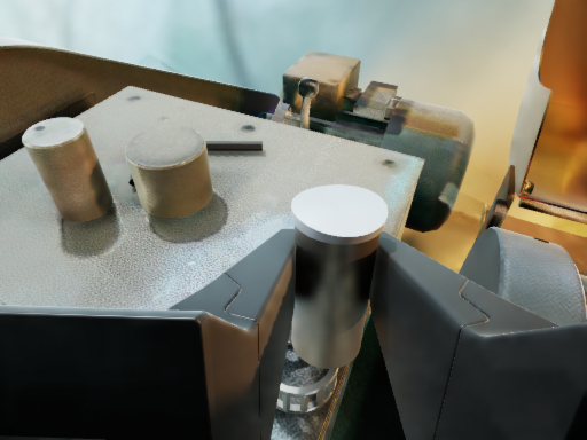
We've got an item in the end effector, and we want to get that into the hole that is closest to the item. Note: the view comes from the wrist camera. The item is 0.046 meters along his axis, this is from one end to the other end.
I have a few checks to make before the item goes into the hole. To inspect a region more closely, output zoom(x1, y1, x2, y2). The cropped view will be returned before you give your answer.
zoom(170, 90, 470, 390)
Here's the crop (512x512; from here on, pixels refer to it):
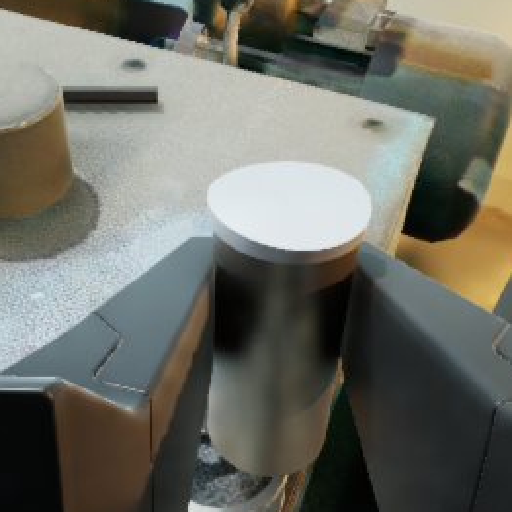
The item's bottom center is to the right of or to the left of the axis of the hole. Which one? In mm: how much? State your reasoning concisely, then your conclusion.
Bottom at (266, 427), hole at (218, 448)
Gap along the axis ≈ 3.3 mm
Pushed straight in, it lands at (265, 437)
Its miss has a component of 45.3 px right
Scale that way ≈ 5.86 px/mm
Offset = 45.3 / 5.86 = 7.7 mm
Answer: right, 7.7 mm
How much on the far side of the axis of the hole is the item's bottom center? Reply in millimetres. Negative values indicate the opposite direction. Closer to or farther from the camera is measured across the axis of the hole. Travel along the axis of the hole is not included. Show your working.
Bottom at (266, 427), hole at (218, 448)
Gap along the axis ≈ 3.3 mm
Pushed straight in, it lands at (265, 437)
Its miss has a component of 16.2 px to the far side
Scale that way ≈ 5.37 px/mm
Offset = 16.2 / 5.37 = 3.0 mm
Answer: 3.0
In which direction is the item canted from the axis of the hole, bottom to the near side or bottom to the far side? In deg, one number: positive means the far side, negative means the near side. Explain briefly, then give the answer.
Bottom at (266, 427)
30 mm back along its center line: (279, 290)
If it were straight, that would be at (281, 315)
The difference has a component of 26.0 px to the far side
At about 5.42 px/mm, that's 26.0 / 5.42 = 4.8 mm
Its upper end leans asin(4.8 / 30) = 9° that way, so its bottom points to the near side
Answer: -9
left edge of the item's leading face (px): (208, 421)
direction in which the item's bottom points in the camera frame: [-0.02, 0.83, 0.56]
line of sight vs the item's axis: 40°
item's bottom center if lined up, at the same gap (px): (219, 438)
